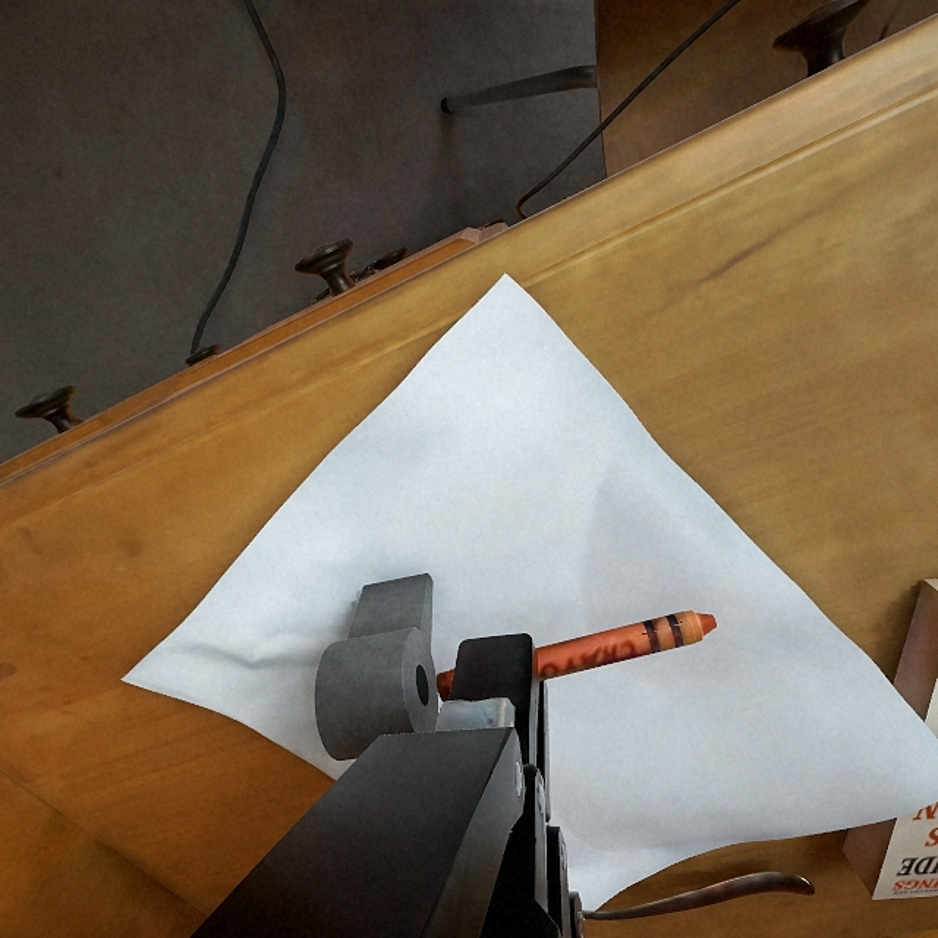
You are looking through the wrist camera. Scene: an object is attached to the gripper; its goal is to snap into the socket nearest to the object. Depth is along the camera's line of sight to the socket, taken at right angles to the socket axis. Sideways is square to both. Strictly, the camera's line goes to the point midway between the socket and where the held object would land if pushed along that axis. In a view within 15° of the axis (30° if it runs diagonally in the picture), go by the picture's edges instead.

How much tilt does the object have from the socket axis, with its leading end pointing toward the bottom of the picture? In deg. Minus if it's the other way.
4
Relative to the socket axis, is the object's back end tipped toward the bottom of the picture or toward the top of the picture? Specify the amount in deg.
Up, 4 deg
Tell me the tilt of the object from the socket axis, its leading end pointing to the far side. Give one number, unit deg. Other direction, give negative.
-1
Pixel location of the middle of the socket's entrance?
(422, 685)
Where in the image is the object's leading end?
(440, 688)
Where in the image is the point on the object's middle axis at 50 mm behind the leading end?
(608, 647)
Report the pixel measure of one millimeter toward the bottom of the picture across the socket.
3.6
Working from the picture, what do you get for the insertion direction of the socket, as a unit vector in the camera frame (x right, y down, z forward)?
[-0.97, 0.21, 0.14]
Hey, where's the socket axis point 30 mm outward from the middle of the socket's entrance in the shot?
(519, 669)
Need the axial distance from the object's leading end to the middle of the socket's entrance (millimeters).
6.4 mm
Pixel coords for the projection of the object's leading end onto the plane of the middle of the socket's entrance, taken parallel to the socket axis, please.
(419, 692)
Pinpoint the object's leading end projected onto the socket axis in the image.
(442, 681)
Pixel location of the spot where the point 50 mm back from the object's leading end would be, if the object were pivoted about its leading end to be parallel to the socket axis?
(612, 661)
